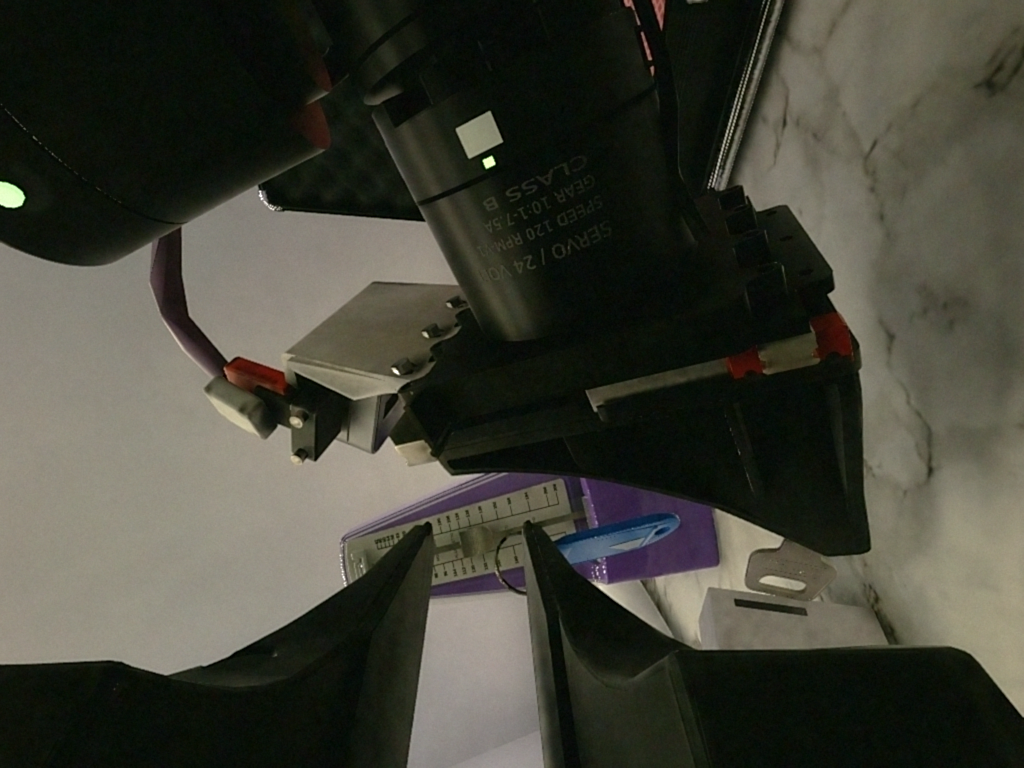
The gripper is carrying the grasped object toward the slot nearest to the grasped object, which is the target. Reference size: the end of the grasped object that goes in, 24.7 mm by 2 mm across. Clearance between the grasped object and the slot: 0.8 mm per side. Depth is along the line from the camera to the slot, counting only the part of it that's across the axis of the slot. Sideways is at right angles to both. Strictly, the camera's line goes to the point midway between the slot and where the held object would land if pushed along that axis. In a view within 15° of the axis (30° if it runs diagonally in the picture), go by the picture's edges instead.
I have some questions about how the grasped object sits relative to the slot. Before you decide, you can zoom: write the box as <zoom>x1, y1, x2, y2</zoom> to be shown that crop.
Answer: <zoom>640, 500, 850, 710</zoom>
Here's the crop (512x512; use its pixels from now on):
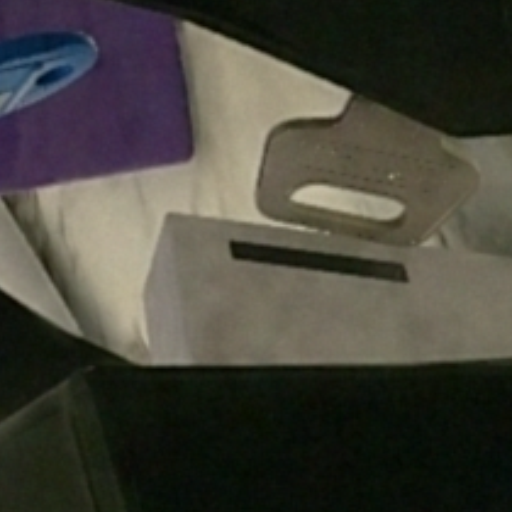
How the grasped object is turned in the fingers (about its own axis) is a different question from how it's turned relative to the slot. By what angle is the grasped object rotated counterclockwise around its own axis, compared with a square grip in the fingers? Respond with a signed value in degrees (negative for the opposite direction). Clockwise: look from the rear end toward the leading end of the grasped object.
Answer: 1
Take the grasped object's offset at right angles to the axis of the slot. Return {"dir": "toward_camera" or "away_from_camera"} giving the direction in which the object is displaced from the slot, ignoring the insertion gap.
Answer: {"dir": "toward_camera"}
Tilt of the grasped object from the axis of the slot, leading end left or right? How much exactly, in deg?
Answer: left, 4°
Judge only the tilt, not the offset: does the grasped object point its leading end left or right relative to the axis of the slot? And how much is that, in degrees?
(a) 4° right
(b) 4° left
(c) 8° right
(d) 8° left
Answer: b
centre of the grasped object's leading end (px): (332, 228)
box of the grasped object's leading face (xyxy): [252, 205, 414, 252]
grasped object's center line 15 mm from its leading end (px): (370, 162)
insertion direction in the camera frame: [0.03, 0.84, 0.55]
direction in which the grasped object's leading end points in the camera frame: [-0.04, 0.82, 0.57]
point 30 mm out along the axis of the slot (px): (369, 137)
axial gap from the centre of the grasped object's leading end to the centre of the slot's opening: 24.9 mm
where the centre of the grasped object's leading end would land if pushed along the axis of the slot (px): (289, 329)
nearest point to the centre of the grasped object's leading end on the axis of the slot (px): (359, 160)
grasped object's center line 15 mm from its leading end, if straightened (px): (361, 159)
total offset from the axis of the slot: 14.1 mm
